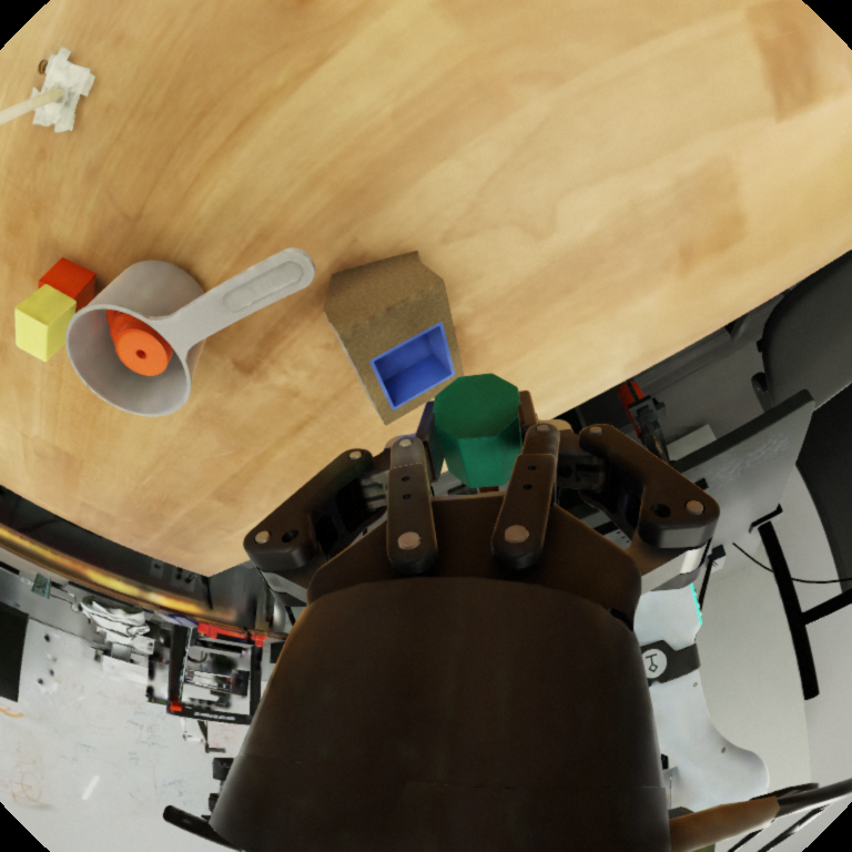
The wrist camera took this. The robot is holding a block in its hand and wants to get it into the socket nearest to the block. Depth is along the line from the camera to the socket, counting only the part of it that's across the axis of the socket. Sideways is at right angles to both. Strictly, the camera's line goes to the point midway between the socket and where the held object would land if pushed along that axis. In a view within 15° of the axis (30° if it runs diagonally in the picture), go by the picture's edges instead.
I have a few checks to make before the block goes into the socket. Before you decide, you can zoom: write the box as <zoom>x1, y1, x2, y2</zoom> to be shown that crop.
<zoom>290, 200, 550, 460</zoom>
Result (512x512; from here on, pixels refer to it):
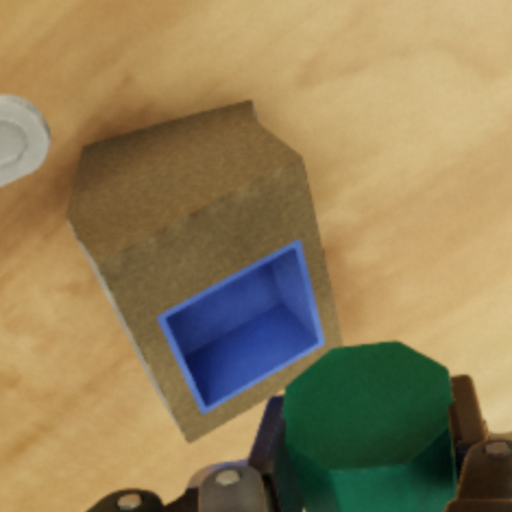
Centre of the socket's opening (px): x=248, y=331
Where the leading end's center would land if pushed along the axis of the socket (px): x=251, y=331
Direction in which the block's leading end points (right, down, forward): [-0.64, -0.47, 0.61]

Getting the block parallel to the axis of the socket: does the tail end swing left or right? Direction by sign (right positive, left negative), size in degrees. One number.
-14.7
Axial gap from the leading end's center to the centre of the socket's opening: 3.78 cm
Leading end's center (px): x=322, y=419

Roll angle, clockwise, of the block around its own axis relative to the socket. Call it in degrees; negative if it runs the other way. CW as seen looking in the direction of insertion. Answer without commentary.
2.7

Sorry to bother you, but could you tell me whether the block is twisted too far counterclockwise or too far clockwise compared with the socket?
Clockwise
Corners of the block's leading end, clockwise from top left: x=279, y=388, x=335, y=343, x=358, y=444, x=310, y=487

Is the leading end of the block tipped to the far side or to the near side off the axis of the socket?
Far side
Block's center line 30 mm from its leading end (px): x=412, y=478

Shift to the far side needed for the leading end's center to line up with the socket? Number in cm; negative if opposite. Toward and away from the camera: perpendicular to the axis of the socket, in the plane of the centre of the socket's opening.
-0.11
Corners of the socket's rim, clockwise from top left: x=165, y=318, x=295, y=247, x=318, y=342, x=206, y=407

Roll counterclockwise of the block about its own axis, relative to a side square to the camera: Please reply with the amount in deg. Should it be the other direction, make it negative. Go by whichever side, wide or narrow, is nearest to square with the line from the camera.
-27.3
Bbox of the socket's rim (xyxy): [165, 247, 318, 407]
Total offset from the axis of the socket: 0.12 cm
